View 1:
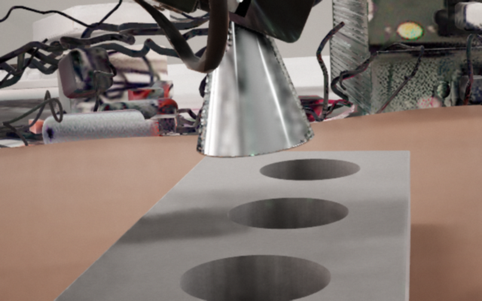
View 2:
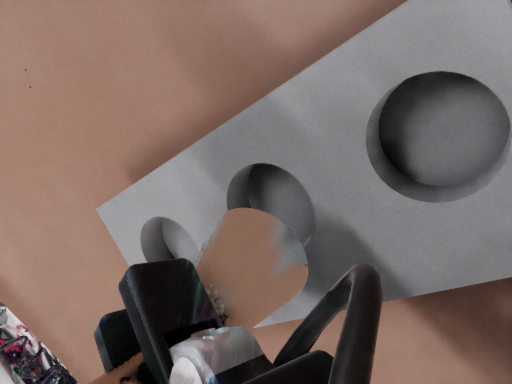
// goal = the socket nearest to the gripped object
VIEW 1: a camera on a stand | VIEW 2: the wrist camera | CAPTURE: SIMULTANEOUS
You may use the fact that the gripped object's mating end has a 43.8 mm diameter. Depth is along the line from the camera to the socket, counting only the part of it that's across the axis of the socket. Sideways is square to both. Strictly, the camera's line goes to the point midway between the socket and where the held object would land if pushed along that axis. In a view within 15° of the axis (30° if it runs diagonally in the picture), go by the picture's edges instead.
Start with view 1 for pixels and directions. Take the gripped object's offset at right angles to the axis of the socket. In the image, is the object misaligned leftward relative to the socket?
Yes
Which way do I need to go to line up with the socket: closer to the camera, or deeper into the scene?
Deeper into the scene.
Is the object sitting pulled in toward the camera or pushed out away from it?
Pulled in toward the camera, 3 mm.
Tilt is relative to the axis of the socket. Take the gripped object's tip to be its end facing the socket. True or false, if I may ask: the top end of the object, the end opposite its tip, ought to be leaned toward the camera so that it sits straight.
False
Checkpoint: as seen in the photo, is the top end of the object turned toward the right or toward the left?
left
